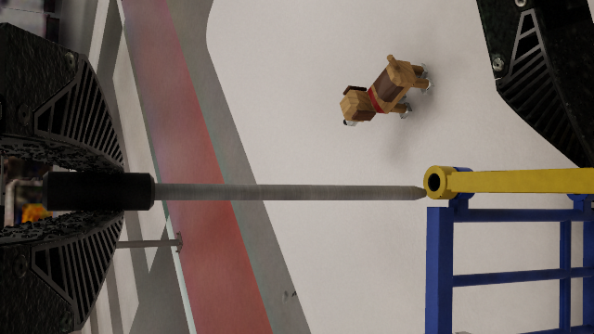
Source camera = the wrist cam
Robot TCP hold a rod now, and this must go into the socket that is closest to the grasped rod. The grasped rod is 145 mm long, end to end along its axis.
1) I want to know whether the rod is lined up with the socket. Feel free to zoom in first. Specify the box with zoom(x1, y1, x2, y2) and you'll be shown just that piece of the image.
zoom(360, 140, 460, 240)
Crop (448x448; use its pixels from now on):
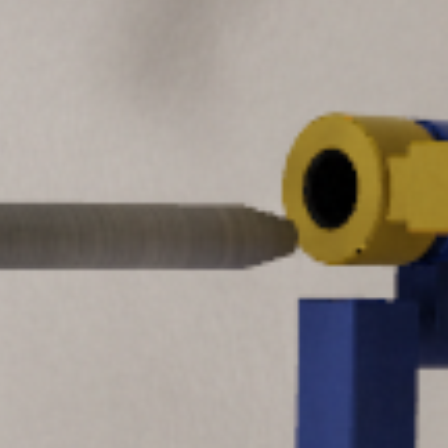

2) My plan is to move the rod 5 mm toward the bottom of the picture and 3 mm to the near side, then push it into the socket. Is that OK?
No. That move goes the wrong way. Swing the rod's back end 7° to the near side, pivoting on its leading end. Move the rod 5 mm toward the top of the picture and 3 mm to the near side. Then guide it straight in.
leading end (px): (288, 237)
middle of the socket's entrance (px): (330, 189)
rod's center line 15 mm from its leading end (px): (146, 236)
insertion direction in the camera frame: [0.88, 0.04, 0.47]
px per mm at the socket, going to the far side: 7.4
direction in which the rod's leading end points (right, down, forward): [0.93, 0.02, 0.37]
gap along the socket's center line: 3 mm
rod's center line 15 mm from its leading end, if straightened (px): (157, 234)
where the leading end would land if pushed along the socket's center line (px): (310, 237)
